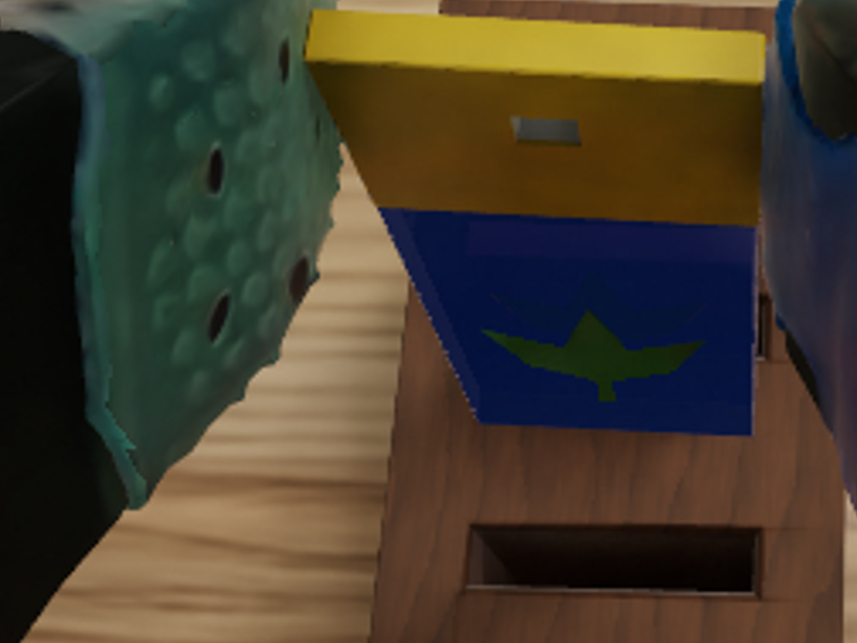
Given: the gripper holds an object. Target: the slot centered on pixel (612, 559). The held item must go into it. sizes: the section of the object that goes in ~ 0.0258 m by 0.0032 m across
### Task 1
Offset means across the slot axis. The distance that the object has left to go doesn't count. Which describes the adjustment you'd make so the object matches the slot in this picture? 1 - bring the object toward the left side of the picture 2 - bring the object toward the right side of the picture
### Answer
1
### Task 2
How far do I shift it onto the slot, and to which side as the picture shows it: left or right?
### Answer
1.0 mm to the left
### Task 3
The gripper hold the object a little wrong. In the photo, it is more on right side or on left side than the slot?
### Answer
Right side
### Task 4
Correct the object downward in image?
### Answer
Yes
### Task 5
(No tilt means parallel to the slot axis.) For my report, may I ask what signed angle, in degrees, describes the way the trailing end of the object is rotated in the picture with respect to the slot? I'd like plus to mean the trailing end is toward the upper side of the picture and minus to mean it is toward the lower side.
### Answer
+3°
